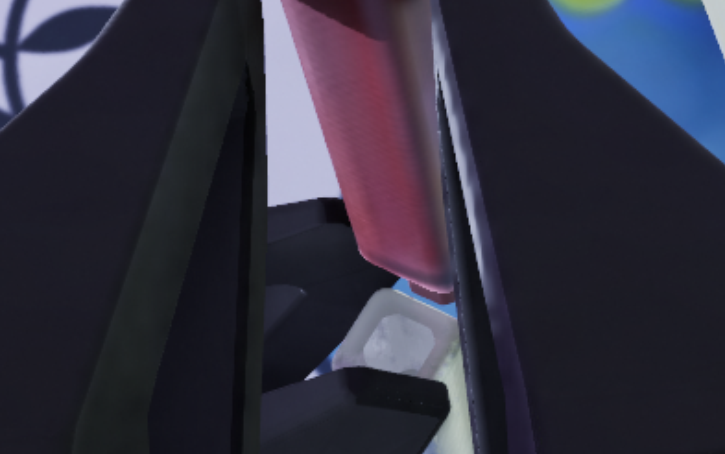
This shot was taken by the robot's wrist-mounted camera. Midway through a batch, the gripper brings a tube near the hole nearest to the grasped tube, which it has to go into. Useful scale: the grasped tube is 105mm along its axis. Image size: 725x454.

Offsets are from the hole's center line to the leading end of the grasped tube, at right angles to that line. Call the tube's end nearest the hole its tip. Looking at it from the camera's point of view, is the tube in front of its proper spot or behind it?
behind

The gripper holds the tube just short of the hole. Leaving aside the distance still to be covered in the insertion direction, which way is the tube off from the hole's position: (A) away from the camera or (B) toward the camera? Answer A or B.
A

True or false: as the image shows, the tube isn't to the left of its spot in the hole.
True
